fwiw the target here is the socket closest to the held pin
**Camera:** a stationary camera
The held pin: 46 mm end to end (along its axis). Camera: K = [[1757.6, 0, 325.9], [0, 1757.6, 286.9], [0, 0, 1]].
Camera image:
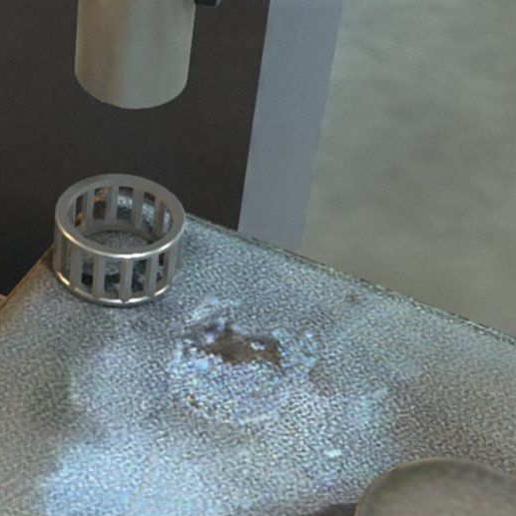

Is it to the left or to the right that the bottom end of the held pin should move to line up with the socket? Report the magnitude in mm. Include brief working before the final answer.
Bottom at [131, 74], socket at [121, 213]
Gap along the axis ≈ 33.8 mm
Pushed straight in, it lands at [119, 220]
Its miss has a component of 1.4 px to the left
Scale that way ≈ 5.31 px/mm
Offset = 1.4 / 5.31 = 0.3 mm
Answer: 0.3 mm right
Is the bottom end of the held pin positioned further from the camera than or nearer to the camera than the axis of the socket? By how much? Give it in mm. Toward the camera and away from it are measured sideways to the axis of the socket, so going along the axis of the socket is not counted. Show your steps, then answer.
Bottom at [131, 74], socket at [121, 213]
Gap along the axis ≈ 33.8 mm
Pushed straight in, it lands at [119, 220]
Its miss has a component of 7.3 px nearer to the camera
Scale that way ≈ 3.37 px/mm
Offset = 7.3 / 3.37 = 2.2 mm
Answer: 2.2 mm nearer
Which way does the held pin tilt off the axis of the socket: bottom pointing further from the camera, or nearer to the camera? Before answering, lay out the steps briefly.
Bottom at [131, 74]
10 mm back along its center line: [134, 29]
If it were straight, that would be at [135, 26]
The difference has a component of 2.4 px nearer to the camera
At about 3.23 px/mm, that's 2.4 / 3.23 = 0.7 mm
Its upper end leans asin(0.7 / 10) = 4° that way, so its bottom points further from the camera
Answer: further
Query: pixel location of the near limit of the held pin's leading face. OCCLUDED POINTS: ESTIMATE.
[128, 110]
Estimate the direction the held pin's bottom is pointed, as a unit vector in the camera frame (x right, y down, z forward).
[-0.15, 0.69, 0.71]
